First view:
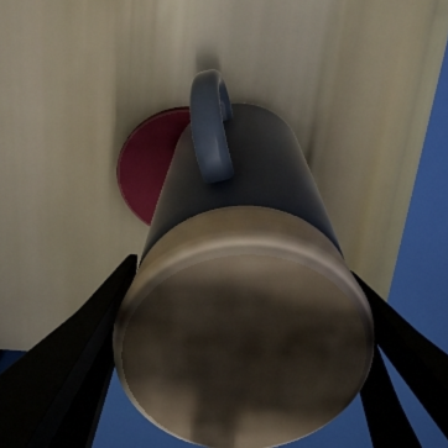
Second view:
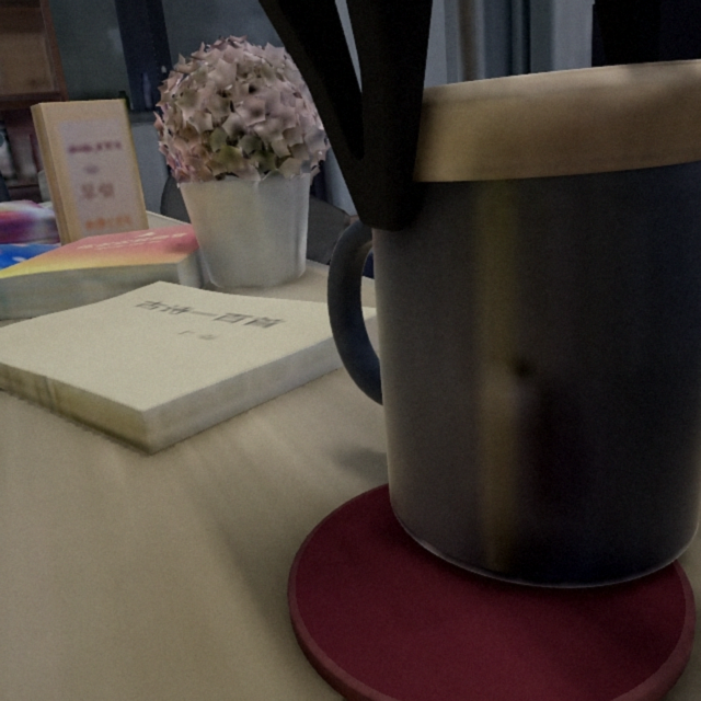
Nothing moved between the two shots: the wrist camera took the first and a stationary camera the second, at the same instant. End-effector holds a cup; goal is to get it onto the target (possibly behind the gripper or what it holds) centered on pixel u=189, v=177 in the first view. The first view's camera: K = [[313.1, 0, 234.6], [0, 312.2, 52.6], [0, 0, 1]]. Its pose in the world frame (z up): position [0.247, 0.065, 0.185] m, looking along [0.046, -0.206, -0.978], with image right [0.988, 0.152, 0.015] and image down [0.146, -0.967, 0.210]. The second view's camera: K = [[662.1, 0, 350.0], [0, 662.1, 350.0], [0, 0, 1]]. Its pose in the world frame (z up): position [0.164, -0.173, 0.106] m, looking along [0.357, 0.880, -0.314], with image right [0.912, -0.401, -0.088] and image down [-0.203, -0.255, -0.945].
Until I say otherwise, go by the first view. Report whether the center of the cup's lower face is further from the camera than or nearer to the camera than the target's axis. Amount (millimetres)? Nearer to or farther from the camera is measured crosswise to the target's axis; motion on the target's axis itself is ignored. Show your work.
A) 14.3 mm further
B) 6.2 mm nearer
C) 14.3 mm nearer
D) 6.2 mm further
The first view: leading end at (237, 162), target at (189, 177)
The second view: leading end at (534, 493), target at (479, 563)
Let g be the gap along the axis, d the offset away from the first view's camera, and s the offset to the right in the first view
s ≈ 29.9 mm
In the first view it looks -13.7 mm out along the axis: 0.56 g + 0.82 d - 0.1 s = -13.7
In the second view it looks 18.8 mm out along the axis: 0.8 g - 0.48 d + 0.35 s = 18.8
Solving: g = 1.8 mm, d = -14.3 mm
Final answer: C
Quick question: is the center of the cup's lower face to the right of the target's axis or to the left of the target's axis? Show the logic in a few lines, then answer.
Leading end at (237, 162), target at (189, 177)
Gap along the axis ≈ 1.8 mm
Pushed straight on, it lands at (237, 160)
Its miss has a component of 46.7 px to the right
Scale that way ≈ 1.57 px/mm
Offset = 46.7 / 1.57 = 29.7 mm
Final answer: Right
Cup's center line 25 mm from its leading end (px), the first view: (238, 187)
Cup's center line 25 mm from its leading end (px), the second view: (534, 411)
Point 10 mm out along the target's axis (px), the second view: (478, 527)
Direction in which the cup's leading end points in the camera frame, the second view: [0.09, 0.95, 0.31]
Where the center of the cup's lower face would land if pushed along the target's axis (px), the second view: (534, 499)
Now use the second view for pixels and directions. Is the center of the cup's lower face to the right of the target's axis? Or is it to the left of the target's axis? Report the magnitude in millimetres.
14.1 mm right
